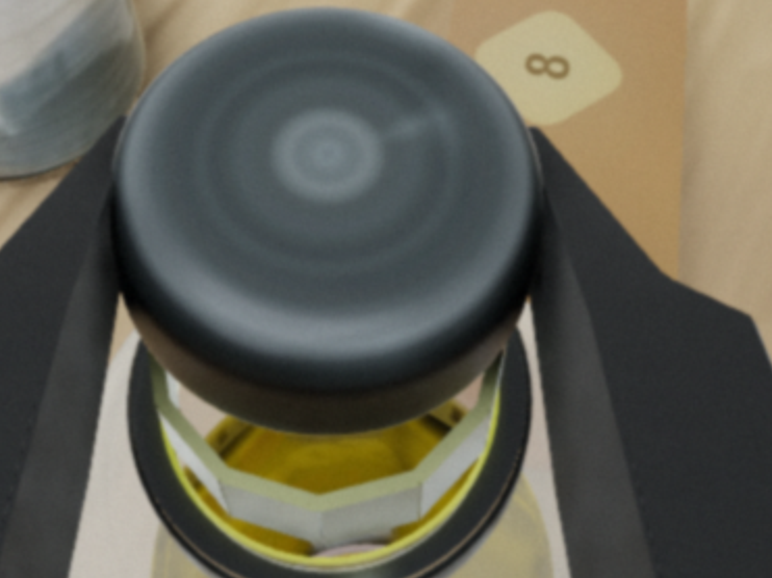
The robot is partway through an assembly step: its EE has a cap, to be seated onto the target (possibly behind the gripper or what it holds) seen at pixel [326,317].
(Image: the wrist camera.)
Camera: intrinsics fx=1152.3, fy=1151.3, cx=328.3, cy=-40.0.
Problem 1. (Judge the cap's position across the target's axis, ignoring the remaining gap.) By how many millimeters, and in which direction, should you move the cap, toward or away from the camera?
7.5 mm toward the camera

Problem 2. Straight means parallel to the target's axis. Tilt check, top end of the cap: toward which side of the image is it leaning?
Right

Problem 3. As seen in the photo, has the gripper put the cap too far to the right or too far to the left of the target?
It has put it too far to the right.

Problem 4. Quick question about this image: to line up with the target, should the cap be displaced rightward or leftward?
It should be displaced leftward.
